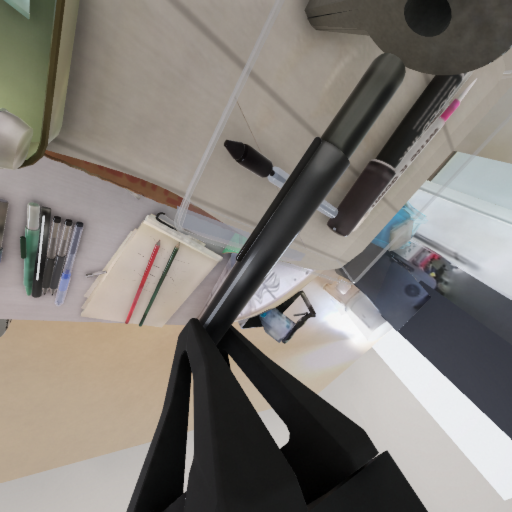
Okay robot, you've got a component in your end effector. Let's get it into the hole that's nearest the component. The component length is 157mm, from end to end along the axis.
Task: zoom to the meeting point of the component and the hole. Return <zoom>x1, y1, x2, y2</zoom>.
<zoom>230, 0, 510, 280</zoom>
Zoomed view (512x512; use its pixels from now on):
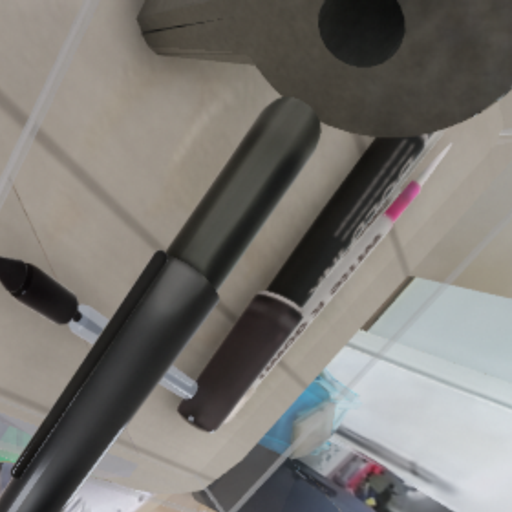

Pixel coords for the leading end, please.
[296, 118]

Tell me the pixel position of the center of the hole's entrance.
[359, 28]

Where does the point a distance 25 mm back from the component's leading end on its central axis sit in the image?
[207, 247]

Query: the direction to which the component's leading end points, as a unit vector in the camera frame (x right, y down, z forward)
[0.54, -0.79, -0.29]

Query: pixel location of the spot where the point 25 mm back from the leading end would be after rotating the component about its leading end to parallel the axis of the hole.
[206, 250]

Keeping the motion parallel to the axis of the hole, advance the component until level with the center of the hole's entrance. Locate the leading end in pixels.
[337, 59]

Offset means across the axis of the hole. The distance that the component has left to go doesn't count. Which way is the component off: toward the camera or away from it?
Away from the camera, 7 mm.

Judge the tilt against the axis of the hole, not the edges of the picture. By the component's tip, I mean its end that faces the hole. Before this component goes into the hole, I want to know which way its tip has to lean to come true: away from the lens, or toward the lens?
Toward the lens

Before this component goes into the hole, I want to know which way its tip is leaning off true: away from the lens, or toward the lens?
Away from the lens

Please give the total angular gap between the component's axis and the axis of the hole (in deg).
5
